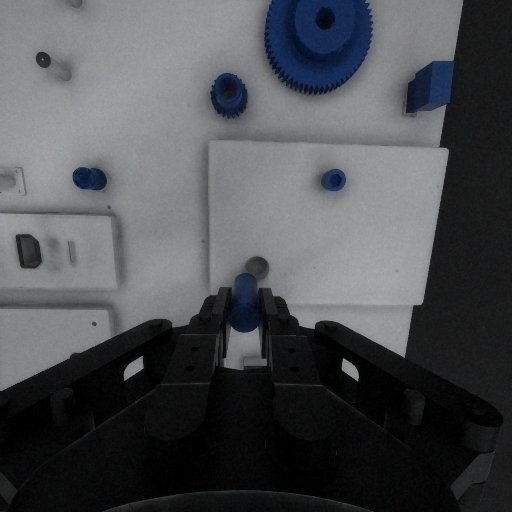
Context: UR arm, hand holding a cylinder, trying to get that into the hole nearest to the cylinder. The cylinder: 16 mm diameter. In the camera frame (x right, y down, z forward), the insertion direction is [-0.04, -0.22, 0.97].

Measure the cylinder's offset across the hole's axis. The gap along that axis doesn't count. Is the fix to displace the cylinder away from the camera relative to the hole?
No
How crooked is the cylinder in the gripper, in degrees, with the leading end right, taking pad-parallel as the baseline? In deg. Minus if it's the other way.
0
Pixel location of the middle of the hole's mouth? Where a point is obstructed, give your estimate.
(256, 268)
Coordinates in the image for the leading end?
(245, 284)
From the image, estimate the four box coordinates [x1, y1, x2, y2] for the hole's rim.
[244, 256, 269, 280]
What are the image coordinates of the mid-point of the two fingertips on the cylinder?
(245, 308)
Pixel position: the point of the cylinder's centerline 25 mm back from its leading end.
(245, 298)
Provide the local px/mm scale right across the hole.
1.5
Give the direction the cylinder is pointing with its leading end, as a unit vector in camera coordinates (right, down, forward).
[-0.03, -0.24, 0.97]
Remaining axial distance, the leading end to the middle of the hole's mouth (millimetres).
3 mm
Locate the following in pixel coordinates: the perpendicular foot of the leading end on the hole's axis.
(257, 269)
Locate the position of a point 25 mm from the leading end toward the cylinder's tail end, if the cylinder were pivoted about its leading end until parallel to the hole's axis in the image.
(245, 297)
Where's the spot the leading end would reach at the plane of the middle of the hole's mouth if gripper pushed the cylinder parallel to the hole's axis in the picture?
(245, 282)
